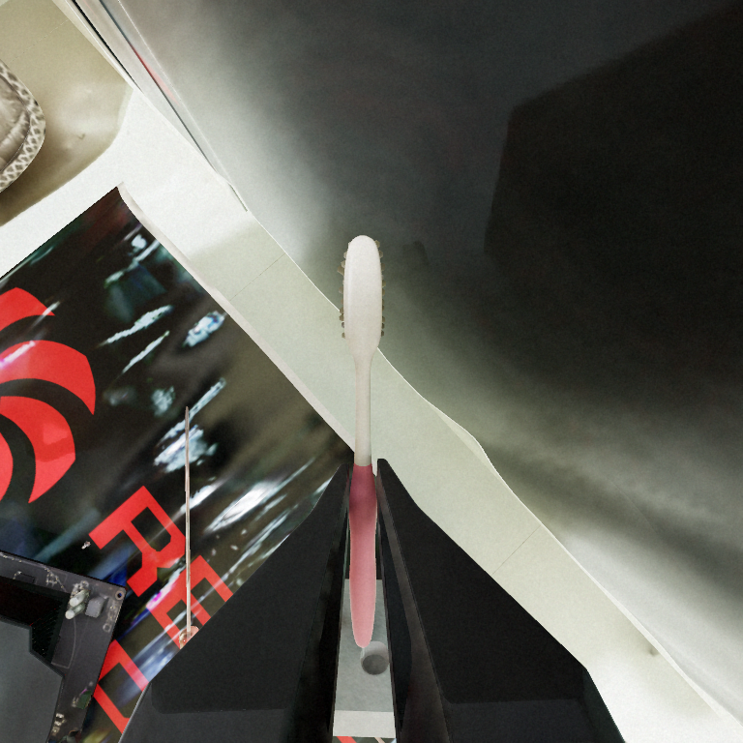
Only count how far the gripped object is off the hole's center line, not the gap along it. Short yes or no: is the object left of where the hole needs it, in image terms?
Yes
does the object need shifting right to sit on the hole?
yes
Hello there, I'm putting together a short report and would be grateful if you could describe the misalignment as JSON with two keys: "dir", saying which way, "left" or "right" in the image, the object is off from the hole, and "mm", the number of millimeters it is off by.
{"dir": "left", "mm": 6}
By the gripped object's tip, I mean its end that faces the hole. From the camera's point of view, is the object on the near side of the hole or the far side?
The far side.
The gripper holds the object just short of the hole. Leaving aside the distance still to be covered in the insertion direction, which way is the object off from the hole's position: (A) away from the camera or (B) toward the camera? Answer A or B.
A
